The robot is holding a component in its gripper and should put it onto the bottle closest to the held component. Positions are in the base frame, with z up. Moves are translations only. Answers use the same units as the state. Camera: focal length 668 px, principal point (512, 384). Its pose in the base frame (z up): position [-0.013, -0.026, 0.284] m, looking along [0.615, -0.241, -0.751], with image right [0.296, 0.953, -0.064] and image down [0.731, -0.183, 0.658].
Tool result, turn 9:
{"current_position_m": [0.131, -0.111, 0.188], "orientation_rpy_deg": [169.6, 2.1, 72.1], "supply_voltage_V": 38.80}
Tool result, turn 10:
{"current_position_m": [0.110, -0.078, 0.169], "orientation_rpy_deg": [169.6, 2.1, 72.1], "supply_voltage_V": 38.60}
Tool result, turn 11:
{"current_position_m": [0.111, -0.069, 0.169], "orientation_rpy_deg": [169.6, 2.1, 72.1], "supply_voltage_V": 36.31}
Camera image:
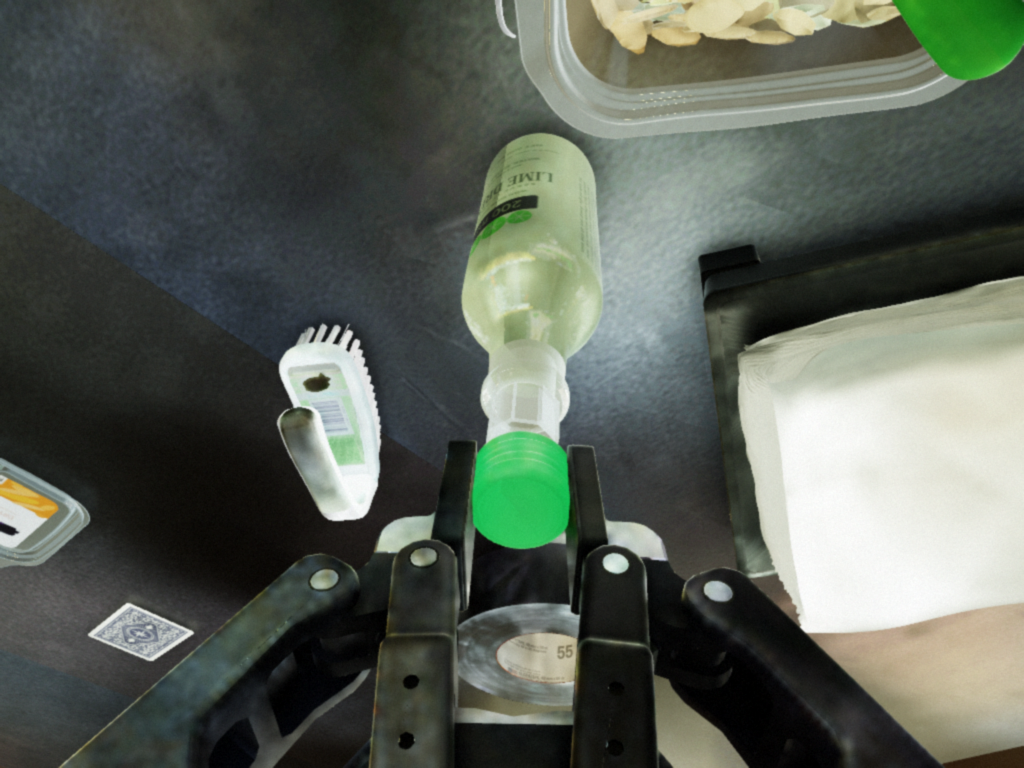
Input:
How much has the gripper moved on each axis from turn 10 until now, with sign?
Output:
[0.001, 0.009, 0.000]
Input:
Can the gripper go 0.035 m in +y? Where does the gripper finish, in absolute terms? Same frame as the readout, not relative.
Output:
[0.111, -0.034, 0.169]
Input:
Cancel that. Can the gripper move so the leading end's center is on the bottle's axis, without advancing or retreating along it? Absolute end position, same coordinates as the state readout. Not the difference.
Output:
[0.107, -0.068, 0.169]
